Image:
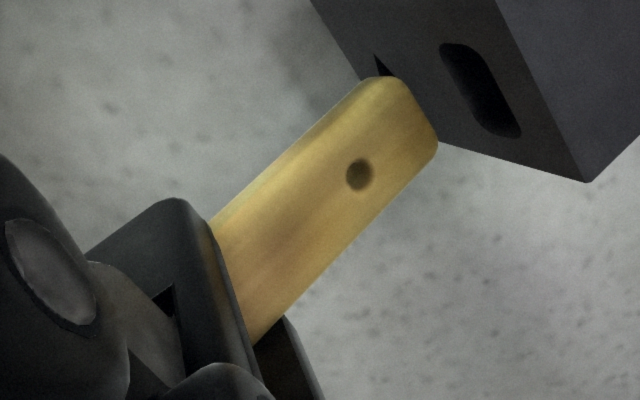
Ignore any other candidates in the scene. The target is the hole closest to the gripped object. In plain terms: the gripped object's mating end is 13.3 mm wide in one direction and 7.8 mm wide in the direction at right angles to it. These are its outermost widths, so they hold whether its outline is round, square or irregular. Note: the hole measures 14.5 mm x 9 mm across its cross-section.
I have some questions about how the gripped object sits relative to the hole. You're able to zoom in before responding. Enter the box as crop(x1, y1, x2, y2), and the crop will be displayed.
crop(250, 0, 640, 390)
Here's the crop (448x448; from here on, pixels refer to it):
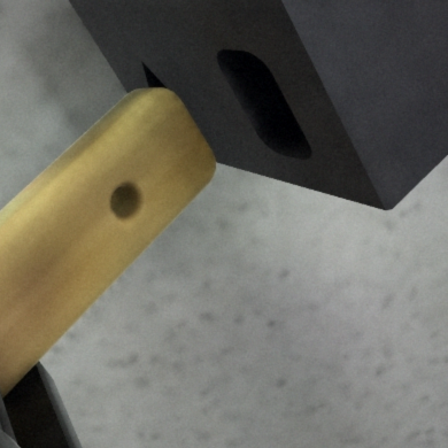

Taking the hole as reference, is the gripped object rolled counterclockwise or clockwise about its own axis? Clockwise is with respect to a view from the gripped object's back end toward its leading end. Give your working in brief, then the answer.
Across its leading end, its midline runs from (157, 79) to (209, 165)
Matched to the hole, that would run from (158, 79) to (208, 164)
So it's rolled about 2° counterclockwise
Answer: counterclockwise

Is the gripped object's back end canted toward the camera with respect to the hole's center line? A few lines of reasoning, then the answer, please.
If it were straight, the gripped object would be seen about 69° from end-on
It's seen about 62° from end-on
Its back end leans 69 - 62 = 7° toward the camera, so its leading end points away from the camera
Answer: yes

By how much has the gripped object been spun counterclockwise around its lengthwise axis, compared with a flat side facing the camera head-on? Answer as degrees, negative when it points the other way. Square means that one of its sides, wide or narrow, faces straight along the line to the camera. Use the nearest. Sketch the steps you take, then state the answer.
Across its leading end, its midline runs from (157, 79) to (209, 165)
Square to the camera, that would run from (146, 84) to (222, 162)
So it's rolled about 26° clockwise
Answer: -26

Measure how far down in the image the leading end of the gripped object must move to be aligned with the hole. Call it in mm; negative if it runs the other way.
4.4

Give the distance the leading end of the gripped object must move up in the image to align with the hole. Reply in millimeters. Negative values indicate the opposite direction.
-4.4

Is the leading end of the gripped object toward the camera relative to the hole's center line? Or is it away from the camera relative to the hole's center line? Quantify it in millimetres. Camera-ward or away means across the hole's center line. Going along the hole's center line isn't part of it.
away, 5.6 mm

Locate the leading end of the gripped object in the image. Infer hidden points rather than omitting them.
(184, 123)

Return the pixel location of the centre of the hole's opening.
(263, 105)

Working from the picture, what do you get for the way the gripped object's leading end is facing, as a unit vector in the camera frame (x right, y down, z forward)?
[0.68, -0.67, 0.30]

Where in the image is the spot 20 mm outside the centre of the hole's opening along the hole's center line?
(128, 228)

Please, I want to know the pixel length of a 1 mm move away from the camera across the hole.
4.2

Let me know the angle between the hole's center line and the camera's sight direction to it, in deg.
65°

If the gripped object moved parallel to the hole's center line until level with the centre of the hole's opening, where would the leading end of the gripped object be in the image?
(221, 91)

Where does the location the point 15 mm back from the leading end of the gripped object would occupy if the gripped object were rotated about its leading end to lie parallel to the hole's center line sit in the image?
(86, 210)
